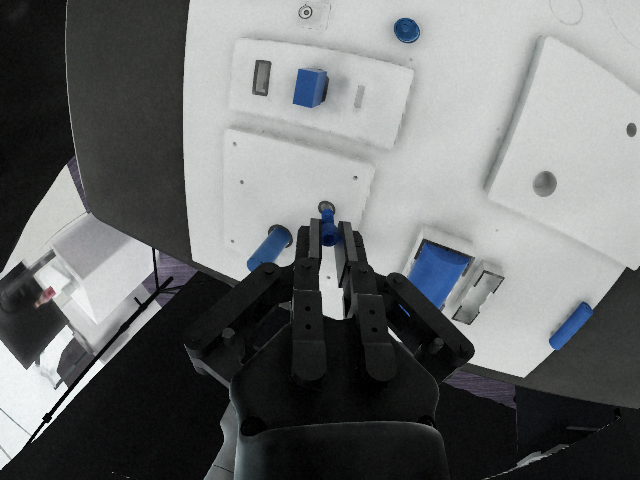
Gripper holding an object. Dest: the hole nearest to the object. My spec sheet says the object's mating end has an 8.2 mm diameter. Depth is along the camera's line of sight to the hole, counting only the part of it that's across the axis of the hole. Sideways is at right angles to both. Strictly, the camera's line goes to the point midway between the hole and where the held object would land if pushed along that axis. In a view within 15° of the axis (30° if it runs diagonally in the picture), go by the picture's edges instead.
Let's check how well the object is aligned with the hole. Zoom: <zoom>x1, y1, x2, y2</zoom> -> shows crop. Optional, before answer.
<zoom>270, 160, 370, 260</zoom>
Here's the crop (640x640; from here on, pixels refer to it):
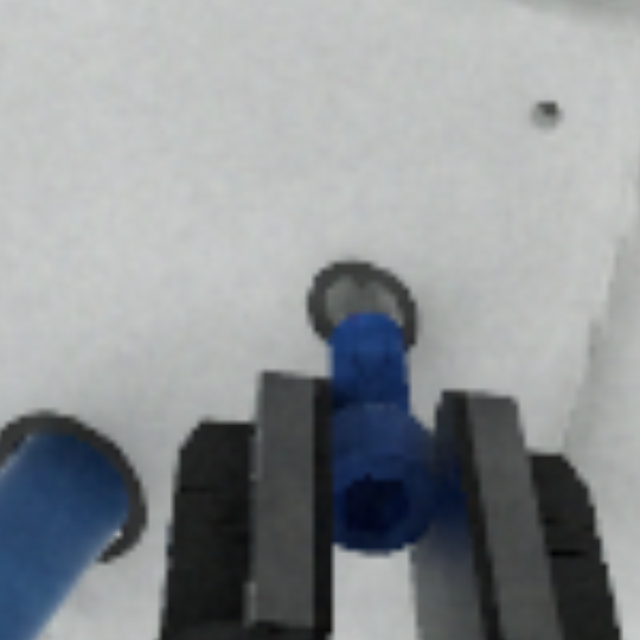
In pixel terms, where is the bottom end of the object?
(366, 340)
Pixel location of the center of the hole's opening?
(362, 313)
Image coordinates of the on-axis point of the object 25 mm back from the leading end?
(372, 482)
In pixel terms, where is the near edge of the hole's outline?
(381, 284)
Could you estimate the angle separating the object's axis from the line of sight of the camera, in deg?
33°
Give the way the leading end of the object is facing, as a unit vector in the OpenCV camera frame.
[0.00, -0.62, 0.79]
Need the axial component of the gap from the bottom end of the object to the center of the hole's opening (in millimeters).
4 mm
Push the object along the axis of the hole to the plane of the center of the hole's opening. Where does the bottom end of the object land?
(378, 322)
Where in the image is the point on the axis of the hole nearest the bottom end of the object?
(350, 331)
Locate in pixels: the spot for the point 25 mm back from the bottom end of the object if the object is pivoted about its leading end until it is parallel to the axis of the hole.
(289, 459)
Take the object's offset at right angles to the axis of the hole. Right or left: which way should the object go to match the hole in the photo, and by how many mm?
Left, 2 mm
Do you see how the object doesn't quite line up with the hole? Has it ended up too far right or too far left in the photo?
It's ended up too far right.
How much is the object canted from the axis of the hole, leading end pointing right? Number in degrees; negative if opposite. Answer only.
-18
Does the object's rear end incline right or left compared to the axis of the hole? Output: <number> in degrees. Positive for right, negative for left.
18
